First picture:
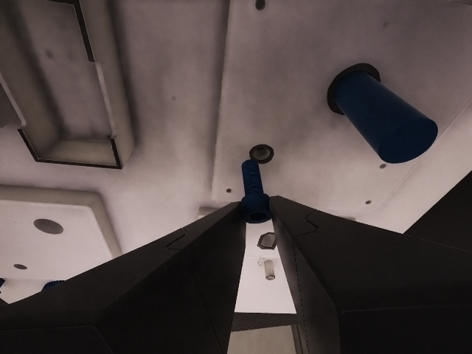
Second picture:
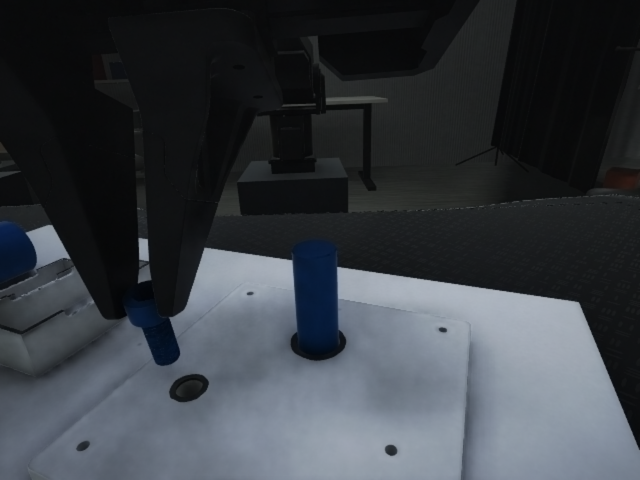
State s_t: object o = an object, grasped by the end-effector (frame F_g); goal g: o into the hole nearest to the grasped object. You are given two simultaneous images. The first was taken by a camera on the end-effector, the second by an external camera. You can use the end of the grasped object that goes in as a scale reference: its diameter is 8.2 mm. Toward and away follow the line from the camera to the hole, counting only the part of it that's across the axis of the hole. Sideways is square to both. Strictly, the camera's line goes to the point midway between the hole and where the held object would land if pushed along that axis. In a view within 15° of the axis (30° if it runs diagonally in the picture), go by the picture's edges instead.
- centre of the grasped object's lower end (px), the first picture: [249, 165]
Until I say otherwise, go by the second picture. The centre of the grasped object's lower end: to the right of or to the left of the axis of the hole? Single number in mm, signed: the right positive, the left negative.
-4
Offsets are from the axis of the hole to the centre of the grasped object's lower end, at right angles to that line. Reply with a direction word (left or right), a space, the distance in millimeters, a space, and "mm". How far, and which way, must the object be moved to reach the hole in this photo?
right 4 mm
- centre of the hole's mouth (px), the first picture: [261, 154]
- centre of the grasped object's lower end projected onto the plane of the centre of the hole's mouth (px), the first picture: [248, 152]
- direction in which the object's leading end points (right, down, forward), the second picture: [0.02, 0.84, 0.54]
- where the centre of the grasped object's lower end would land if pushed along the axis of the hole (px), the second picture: [173, 381]
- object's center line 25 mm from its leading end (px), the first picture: [256, 210]
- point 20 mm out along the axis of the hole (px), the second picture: [178, 338]
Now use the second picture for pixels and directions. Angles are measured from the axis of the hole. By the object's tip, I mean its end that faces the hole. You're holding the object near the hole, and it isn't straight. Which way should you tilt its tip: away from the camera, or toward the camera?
toward
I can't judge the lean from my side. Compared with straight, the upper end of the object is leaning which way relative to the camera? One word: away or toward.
toward
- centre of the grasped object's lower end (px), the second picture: [167, 356]
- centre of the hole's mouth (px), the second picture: [189, 387]
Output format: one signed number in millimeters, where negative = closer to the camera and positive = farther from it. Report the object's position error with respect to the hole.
6
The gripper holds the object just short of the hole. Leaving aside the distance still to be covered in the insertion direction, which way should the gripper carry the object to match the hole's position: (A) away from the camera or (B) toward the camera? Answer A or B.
B
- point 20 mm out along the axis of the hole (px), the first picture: [266, 180]
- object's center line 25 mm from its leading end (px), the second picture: [147, 300]
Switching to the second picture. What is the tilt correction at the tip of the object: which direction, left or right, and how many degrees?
Left, 4°
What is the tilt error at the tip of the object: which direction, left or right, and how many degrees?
Right, 4°
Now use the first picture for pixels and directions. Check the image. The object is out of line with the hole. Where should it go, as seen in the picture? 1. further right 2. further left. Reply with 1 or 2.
1
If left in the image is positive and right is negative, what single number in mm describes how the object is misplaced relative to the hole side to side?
+7 mm
